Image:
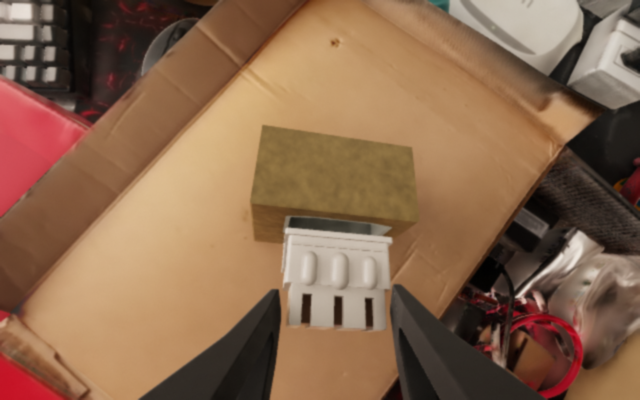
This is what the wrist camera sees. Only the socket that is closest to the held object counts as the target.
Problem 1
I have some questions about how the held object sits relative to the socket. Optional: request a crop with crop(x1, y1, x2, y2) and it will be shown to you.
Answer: crop(190, 100, 420, 330)
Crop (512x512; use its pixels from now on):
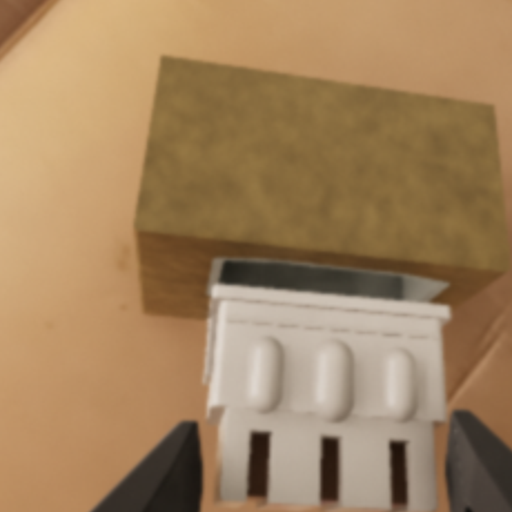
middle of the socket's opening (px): (322, 289)
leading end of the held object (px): (323, 312)
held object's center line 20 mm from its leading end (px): (321, 420)
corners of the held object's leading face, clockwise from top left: (213, 282), (451, 304), (413, 337), (207, 319)
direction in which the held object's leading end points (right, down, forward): [0.04, -0.89, 0.45]
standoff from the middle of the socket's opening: 9 mm
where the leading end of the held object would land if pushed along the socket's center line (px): (324, 269)
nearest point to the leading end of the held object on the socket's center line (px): (321, 329)

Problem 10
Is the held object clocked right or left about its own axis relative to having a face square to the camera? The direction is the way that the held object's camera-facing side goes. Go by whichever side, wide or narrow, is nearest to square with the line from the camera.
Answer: right

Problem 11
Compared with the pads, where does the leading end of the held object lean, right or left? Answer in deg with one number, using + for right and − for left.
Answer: 1

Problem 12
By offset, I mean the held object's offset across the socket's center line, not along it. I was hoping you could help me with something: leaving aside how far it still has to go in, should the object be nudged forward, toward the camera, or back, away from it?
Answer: back

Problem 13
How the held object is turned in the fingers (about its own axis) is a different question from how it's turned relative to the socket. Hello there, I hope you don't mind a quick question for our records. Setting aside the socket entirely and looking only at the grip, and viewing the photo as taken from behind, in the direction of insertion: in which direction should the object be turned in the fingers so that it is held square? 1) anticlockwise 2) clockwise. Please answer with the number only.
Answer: 1

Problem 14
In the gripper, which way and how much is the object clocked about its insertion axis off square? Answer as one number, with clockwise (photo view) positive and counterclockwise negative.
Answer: 12°
